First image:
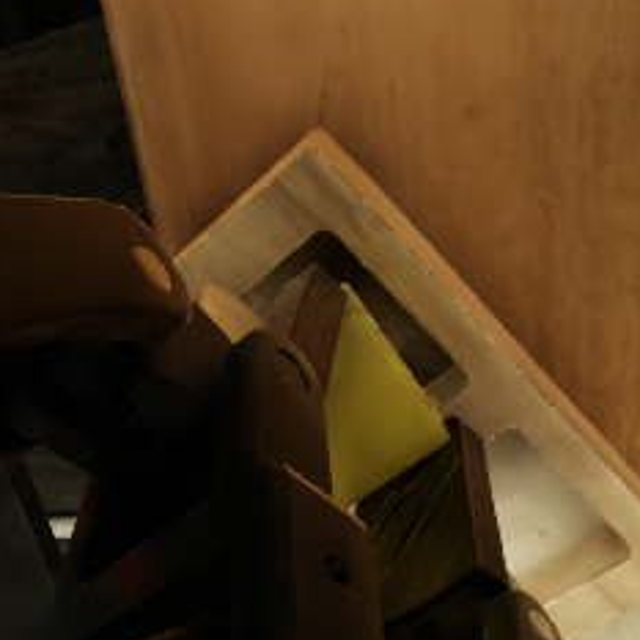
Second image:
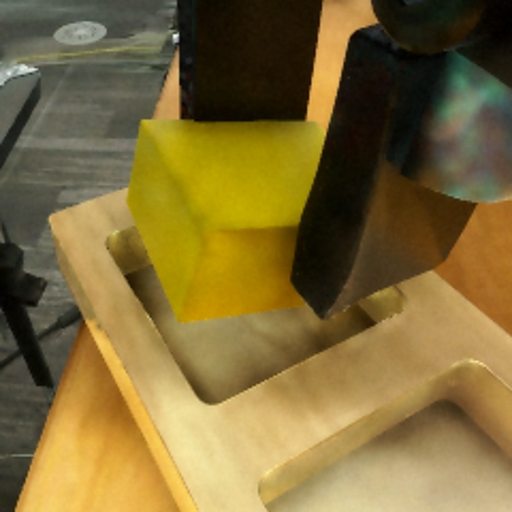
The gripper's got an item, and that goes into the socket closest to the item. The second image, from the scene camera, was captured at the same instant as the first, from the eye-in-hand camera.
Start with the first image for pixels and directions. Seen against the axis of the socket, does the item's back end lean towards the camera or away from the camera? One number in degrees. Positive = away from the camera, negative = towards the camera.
-12

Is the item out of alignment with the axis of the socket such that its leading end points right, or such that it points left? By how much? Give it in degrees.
Left, 9°

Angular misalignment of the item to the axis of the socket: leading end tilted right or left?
Left

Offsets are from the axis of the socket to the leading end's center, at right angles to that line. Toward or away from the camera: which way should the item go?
Toward the camera

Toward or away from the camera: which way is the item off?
Away from the camera

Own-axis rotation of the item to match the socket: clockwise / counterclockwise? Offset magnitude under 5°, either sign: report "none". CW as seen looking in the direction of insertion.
Counterclockwise

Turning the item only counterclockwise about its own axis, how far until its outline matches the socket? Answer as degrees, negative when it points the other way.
8
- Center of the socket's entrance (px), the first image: [322, 368]
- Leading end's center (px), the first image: [314, 396]
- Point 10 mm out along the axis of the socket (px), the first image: [315, 396]
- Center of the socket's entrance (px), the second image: [246, 269]
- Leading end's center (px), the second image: [242, 248]
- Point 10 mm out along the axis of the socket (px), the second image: [248, 227]
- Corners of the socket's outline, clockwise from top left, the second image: [101, 240], [274, 174], [415, 304], [205, 412]
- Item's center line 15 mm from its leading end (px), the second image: [268, 169]
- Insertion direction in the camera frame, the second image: [0.05, 0.72, 0.69]
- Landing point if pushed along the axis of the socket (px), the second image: [241, 277]
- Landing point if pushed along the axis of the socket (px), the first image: [319, 377]
